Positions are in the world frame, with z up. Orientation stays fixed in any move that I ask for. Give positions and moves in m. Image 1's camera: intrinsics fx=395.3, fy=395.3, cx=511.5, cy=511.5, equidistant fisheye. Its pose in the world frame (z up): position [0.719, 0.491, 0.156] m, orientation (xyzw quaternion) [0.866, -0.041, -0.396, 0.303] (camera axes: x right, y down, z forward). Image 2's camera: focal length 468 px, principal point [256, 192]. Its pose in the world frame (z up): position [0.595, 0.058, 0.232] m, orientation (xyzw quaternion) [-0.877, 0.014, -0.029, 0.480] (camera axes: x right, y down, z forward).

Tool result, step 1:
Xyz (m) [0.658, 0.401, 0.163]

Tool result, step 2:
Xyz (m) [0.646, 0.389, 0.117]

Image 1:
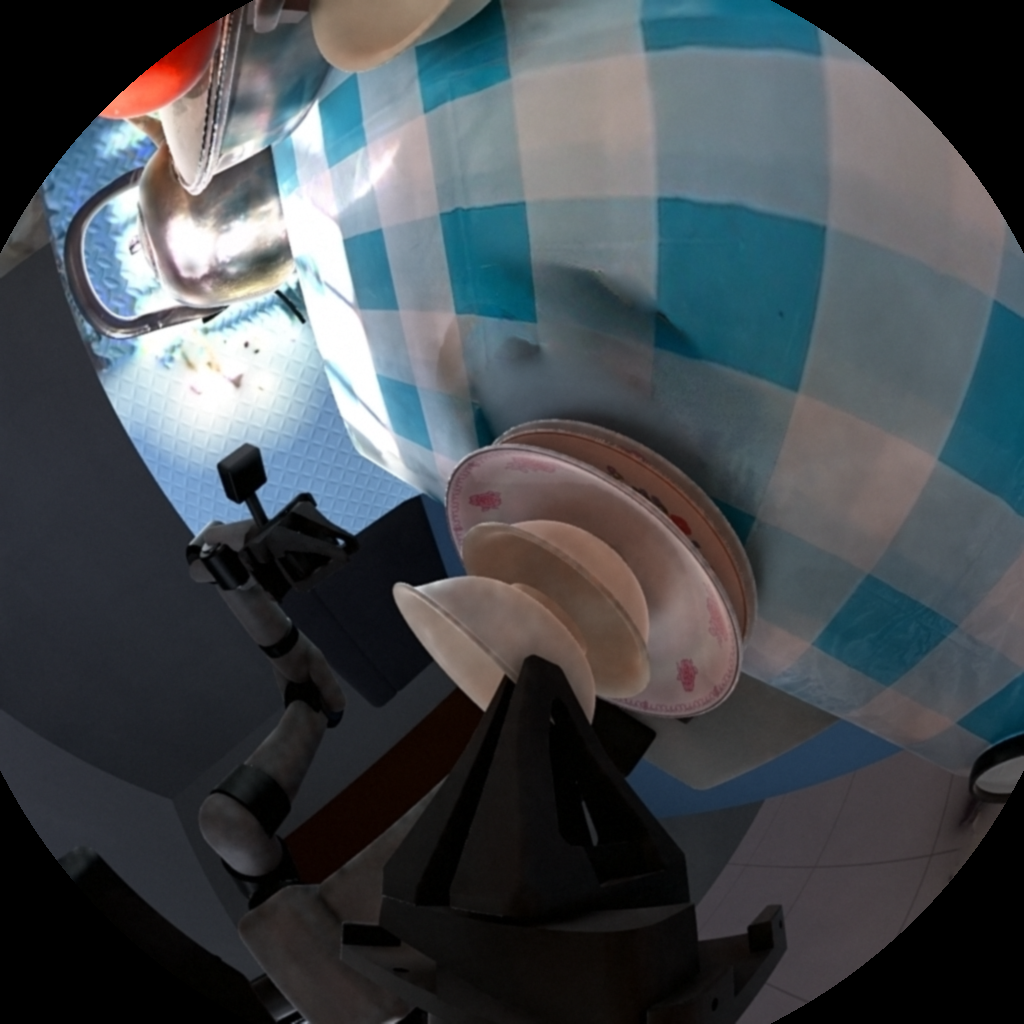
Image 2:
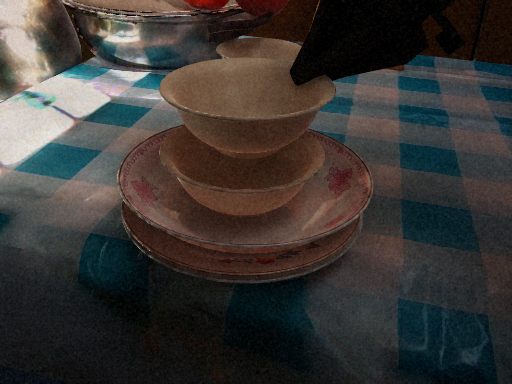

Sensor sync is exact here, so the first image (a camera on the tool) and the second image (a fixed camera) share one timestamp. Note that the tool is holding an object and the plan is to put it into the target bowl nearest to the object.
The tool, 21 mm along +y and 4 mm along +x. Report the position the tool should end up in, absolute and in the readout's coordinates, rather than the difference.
[0.650, 0.410, 0.117]
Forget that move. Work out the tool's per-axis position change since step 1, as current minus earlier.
[-0.012, -0.012, -0.046]
